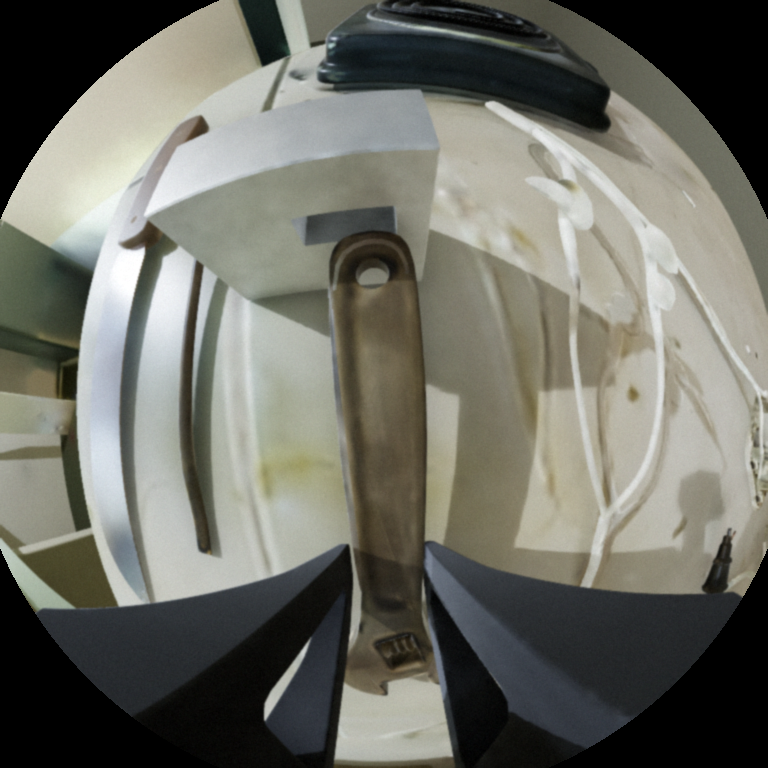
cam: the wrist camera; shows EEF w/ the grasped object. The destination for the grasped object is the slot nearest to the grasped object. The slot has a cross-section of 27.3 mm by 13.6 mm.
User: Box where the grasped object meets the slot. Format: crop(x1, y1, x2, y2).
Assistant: crop(180, 70, 610, 500)
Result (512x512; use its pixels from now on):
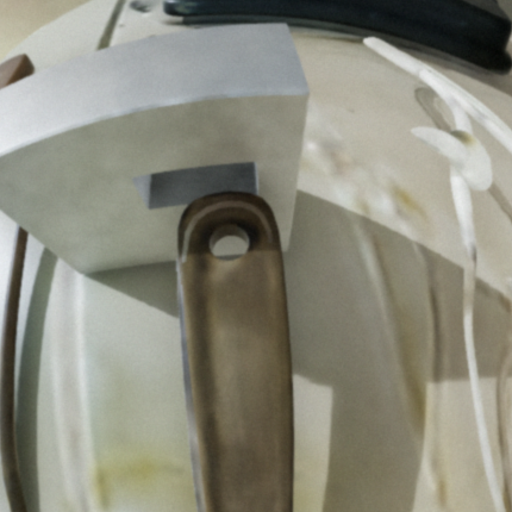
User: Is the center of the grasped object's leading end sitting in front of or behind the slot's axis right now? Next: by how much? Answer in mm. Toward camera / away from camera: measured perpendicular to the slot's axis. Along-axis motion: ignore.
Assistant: Behind, 2.2 mm
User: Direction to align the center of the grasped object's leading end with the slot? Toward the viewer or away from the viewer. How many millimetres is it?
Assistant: Toward, 2.2 mm
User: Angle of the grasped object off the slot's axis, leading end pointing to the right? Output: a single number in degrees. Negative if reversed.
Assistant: -0.5
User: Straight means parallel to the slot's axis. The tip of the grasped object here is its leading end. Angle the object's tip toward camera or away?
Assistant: away
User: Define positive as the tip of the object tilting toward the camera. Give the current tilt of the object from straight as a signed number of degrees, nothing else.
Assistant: 7.6
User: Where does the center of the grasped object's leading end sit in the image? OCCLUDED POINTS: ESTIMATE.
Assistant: (226, 198)
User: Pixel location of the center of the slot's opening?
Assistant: (197, 186)
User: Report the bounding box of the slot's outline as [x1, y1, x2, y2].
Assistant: [130, 161, 258, 209]
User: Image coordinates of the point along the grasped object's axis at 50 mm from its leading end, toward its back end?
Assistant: (237, 419)
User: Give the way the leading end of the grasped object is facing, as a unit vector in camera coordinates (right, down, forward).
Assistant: [-0.05, -1.00, -0.02]
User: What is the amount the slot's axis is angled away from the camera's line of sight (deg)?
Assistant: 51.7°
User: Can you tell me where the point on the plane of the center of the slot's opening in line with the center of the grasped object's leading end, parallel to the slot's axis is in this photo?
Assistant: (226, 190)
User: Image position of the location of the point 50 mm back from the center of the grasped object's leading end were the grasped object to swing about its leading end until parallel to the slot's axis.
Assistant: (237, 422)
